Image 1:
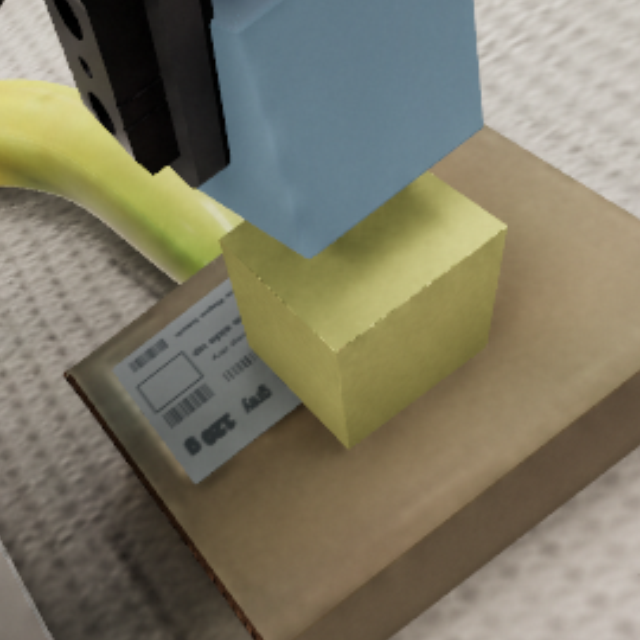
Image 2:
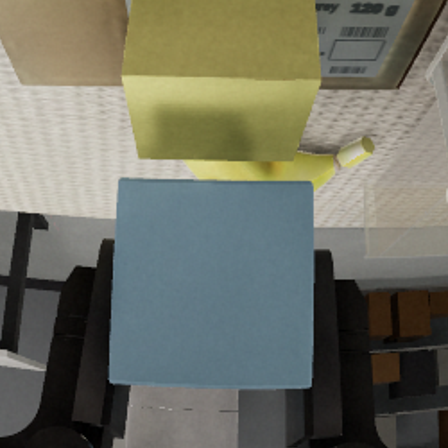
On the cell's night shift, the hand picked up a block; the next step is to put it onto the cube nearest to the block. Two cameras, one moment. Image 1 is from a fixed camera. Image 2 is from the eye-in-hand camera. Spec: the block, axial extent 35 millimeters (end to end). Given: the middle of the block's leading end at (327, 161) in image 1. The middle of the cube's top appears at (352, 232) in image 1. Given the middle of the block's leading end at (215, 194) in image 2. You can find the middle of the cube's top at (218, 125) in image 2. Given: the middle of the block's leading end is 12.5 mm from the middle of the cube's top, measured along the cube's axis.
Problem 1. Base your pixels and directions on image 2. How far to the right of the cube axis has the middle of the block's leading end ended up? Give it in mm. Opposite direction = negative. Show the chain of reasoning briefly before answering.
Leading end at (215, 194), cube at (218, 125)
Gap along the axis ≈ 12.5 mm
Pushed straight on, it lands at (216, 137)
Its miss has a component of 2.0 px to the left
Scale that way ≈ 4.95 px/mm
Offset = 2.0 / 4.95 = 0.4 mm
=> -0.4
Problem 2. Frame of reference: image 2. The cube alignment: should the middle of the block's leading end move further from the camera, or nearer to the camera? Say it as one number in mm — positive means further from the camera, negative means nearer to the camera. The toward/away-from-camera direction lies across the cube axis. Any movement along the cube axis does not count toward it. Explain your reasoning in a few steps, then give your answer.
Image 2: leading end at (215, 194), cube at (218, 125)
Image 1: leading end at (327, 161), cube at (352, 232)
Let g be the gap along the axis, d the offset away from image 2's camera, and s the offset to the right in image 2
s ≈ -0.4 mm
In image 2 it looks 13.6 mm out along the axis: 0.89 g + 0.46 d = 13.6
In image 1 it looks -2.9 mm across the axis (right is positive): -0.6 d - 0.8 s = -2.9
Solving: g = 12.5 mm, d = 5.4 mm
=> -5.4
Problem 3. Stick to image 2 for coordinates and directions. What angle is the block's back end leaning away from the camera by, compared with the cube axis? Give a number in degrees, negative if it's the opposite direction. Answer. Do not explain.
12
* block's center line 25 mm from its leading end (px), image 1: (287, 9)
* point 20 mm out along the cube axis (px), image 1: (344, 142)
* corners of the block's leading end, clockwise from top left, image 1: (195, 189), (342, 78), (486, 128), (309, 263)
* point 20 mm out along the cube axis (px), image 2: (217, 221)
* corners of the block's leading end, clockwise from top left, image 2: (117, 176), (314, 179), (289, 206), (141, 203)
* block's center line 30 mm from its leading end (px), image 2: (211, 346)
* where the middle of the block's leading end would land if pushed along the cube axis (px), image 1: (334, 215)
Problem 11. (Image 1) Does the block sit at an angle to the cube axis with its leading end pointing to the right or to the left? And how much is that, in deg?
right, 7°
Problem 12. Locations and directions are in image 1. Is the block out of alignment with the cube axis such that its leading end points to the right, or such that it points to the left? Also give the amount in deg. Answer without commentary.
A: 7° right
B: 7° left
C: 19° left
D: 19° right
A
